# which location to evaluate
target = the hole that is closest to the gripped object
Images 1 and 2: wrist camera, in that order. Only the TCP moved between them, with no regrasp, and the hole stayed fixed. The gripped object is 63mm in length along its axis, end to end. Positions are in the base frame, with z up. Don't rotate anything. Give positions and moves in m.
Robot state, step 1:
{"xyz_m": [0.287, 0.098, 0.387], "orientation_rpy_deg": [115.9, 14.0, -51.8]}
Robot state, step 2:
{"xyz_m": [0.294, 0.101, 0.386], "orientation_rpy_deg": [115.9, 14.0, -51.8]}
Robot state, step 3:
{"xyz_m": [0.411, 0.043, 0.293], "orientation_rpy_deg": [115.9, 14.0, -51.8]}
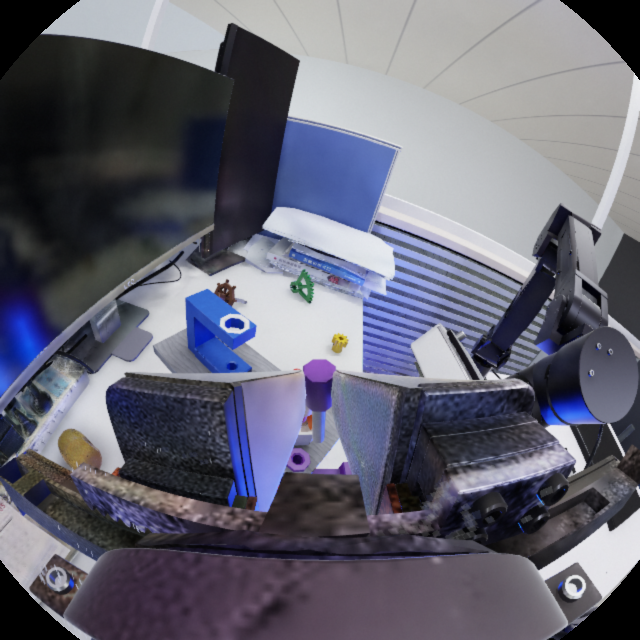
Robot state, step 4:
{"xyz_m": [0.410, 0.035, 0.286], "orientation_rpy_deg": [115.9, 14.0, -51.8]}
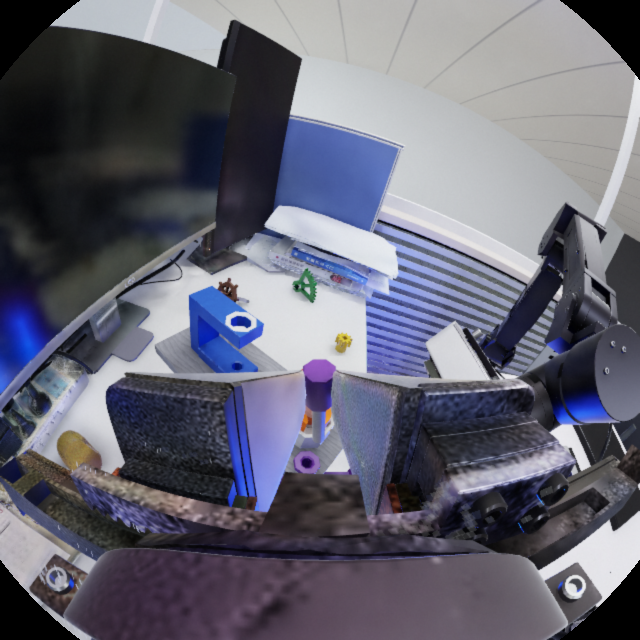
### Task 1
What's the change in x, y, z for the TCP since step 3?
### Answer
[-0.001, -0.008, -0.007]

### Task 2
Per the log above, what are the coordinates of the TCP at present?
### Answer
[0.410, 0.035, 0.286]
